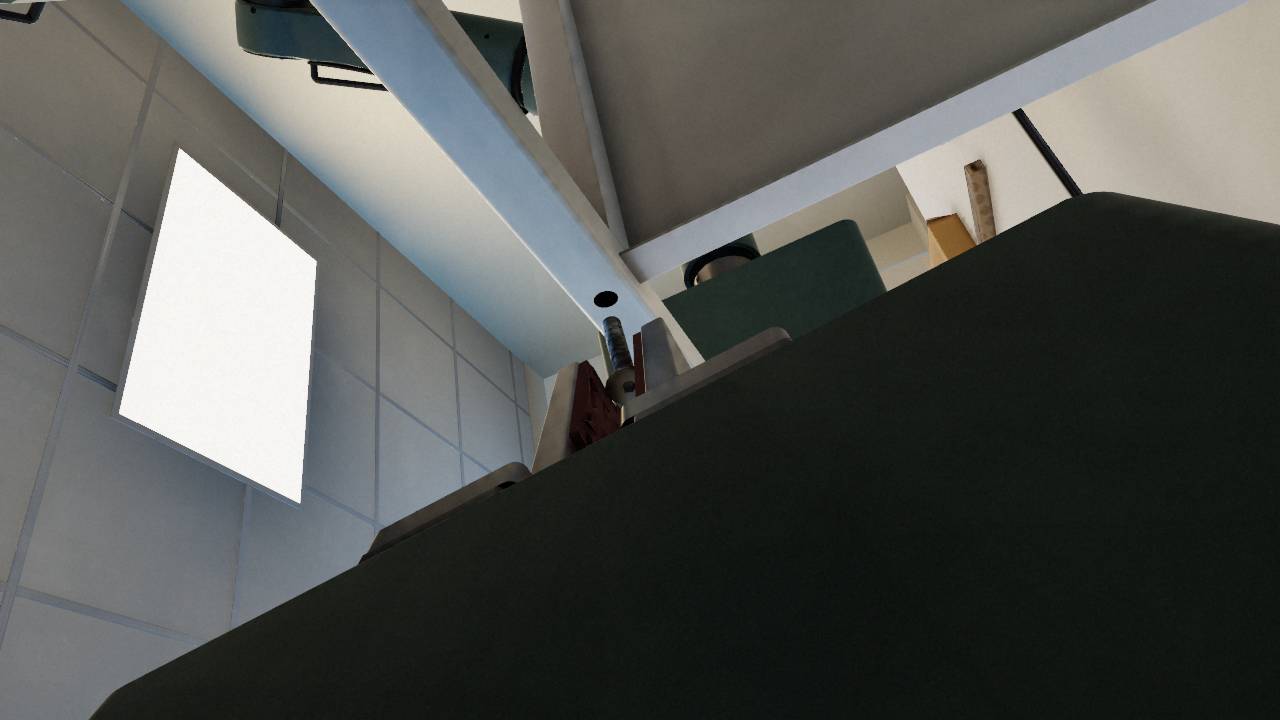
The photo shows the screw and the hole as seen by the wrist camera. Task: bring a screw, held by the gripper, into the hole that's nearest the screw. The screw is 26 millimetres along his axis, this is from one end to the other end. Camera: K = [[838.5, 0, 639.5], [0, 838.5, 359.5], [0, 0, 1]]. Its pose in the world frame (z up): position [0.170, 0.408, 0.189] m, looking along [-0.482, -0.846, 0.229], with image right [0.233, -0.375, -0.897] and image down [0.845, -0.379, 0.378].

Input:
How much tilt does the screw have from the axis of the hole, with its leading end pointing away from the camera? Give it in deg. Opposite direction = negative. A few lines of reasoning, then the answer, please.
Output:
Leading end at (610, 322)
20 mm back along its center line: (624, 371)
If it were straight, that would be at (624, 387)
The difference has a component of 13.5 px towards the camera
At about 2.55 px/mm, that's 13.5 / 2.55 = 5.3 mm
Its back end leans asin(5.3 / 20) = 15° that way, so its leading end points away from the camera
Answer: 15

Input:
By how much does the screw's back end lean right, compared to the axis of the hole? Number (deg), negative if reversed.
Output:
2

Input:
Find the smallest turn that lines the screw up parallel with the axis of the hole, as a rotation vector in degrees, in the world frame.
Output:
[1, -7, -14]

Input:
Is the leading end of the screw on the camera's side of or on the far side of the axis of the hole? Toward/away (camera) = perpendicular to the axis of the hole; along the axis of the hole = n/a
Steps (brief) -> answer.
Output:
Leading end at (610, 322), hole at (605, 299)
Gap along the axis ≈ 11.4 mm
Pushed straight in, it lands at (603, 289)
Its miss has a component of 10.1 px towards the camera
Scale that way ≈ 2.61 px/mm
Offset = 10.1 / 2.61 = 3.9 mm
Answer: Camera's side

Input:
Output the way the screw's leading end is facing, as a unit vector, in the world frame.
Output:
[-0.92, -0.38, 0.12]

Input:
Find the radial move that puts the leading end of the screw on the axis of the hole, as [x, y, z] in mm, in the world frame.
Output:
[0.5, -3.6, 1.2]

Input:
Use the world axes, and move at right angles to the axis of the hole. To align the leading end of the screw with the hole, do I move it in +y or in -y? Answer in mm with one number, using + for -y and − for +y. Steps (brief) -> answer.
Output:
Move right ≈ 0.0 mm, along [0.05, -0.31, -0.95]
Move away from the camera ≈ 3.9 mm, along [0.14, -0.94, 0.32]
y: 0.0 × -0.31 + 3.9 × -0.94 = -3.7 mm
Answer: 3.7

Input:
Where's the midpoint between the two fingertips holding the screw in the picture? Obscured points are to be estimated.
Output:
(628, 377)

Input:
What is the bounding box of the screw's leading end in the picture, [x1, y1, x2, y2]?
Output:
[601, 314, 620, 330]

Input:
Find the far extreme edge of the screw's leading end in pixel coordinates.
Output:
(612, 330)

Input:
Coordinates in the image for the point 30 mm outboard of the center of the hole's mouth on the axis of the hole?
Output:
(625, 392)
